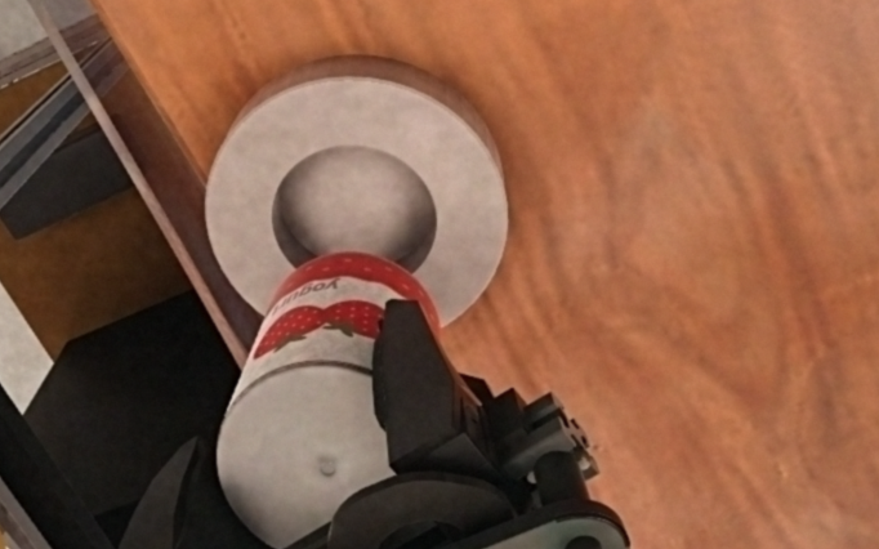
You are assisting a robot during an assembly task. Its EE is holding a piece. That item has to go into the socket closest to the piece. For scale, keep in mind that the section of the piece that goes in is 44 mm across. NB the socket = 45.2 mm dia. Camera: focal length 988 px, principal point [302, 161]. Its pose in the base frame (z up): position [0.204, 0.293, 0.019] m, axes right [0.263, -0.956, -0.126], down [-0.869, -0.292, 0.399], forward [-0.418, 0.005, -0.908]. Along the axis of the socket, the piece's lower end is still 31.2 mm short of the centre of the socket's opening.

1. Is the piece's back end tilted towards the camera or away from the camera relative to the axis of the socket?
towards

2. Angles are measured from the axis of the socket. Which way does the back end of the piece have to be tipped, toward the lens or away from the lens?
Away from the lens

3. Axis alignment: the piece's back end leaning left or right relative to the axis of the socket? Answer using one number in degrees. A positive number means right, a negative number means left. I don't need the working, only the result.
-1

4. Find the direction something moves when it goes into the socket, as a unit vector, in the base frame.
[0.00, 0.00, -1.00]

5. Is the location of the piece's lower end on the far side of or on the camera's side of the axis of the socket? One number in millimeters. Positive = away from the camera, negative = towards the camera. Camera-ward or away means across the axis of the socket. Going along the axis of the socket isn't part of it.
14.5

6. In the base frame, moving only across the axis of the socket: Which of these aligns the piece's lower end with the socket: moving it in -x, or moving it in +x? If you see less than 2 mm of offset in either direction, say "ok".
+x

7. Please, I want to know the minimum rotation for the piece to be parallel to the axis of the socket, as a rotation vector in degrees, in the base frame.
[2, -7, 0]

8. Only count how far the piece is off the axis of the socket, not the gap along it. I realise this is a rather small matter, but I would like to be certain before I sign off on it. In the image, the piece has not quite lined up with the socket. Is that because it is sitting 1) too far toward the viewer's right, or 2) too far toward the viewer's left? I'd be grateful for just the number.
1

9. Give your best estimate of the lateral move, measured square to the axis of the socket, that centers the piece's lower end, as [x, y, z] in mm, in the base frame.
[13.6, 6.6, 0.0]

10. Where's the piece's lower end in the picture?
[353, 331]

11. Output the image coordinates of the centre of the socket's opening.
[353, 221]

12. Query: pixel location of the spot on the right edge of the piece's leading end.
[439, 347]

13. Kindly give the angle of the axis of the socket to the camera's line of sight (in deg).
27°

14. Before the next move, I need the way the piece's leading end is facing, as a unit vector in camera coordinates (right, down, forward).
[0.13, -0.28, 0.95]

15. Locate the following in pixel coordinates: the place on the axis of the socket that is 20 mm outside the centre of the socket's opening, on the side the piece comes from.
[347, 257]

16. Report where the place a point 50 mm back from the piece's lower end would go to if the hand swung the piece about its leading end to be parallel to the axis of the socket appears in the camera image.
[333, 467]

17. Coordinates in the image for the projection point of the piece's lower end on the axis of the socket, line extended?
[343, 279]

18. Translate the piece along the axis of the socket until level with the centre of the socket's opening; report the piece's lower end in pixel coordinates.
[362, 269]
